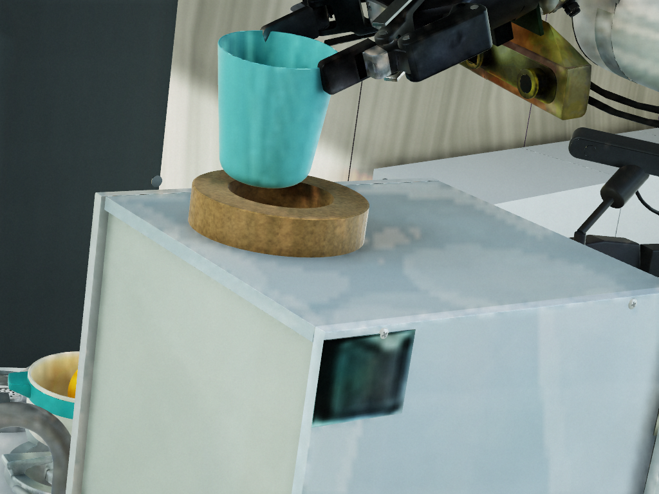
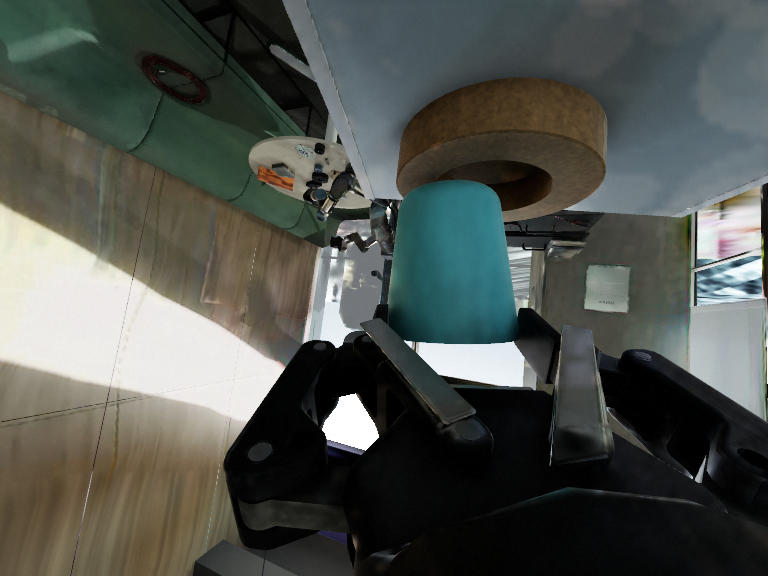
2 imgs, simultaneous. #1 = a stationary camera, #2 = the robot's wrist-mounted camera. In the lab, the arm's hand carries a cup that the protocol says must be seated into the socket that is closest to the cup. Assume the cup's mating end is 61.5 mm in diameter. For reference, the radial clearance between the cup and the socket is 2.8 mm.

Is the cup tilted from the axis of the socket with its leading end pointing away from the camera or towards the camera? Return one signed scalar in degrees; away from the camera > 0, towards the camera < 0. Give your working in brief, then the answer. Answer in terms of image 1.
If it were straight, the cup would be seen about 76° from end-on
It's seen about 69° from end-on
Its tail end leans 76 - 69 = 7° towards the camera, so its leading end points away from the camera
So: +7
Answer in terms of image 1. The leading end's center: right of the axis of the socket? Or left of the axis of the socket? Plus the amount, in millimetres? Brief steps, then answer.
Leading end at (263,175), socket at (281,192)
Gap along the axis ≈ 4.0 mm
Pushed straight in, it lands at (262,181)
Its miss has a component of 19.7 px left
Scale that way ≈ 1.58 px/mm
Offset = 19.7 / 1.58 = 12.5 mm
So: left, 12.5 mm
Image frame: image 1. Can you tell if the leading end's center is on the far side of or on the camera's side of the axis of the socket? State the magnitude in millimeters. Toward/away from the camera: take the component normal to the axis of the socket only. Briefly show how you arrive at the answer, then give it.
Image 1: leading end at (263,175), socket at (281,192)
Image 2: leading end at (447,193), socket at (488,191)
Let g be the gap along the axis, d the offset away from image 1's camera, and s the offset to the right in image 1
s ≈ -12.5 mm
In image 1 it looks 9.1 mm out along the axis: 0.97 g + 0.26 d = 9.1
In image 2 it looks -23.3 mm across the axis (right is positive): -0.7 d + 0.72 s = -23.3
Solving: g = 3.9 mm, d = 20.4 mm
So: far side, 20.4 mm
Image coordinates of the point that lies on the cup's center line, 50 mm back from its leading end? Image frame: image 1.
(272,101)
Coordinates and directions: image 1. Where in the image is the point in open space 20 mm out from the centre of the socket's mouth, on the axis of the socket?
(285,161)
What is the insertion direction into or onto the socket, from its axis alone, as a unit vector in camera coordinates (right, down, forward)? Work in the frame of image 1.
[-0.13, 0.95, 0.29]
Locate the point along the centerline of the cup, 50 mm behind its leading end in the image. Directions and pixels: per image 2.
(448,276)
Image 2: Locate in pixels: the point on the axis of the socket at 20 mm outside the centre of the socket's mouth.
(486,223)
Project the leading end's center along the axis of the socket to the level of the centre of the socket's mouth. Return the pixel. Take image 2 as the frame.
(448,187)
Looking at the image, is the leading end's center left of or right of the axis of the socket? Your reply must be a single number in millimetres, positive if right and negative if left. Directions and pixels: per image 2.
-23.7
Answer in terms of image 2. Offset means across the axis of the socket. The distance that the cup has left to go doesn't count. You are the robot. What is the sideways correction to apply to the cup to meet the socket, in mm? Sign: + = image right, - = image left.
+23.7 mm
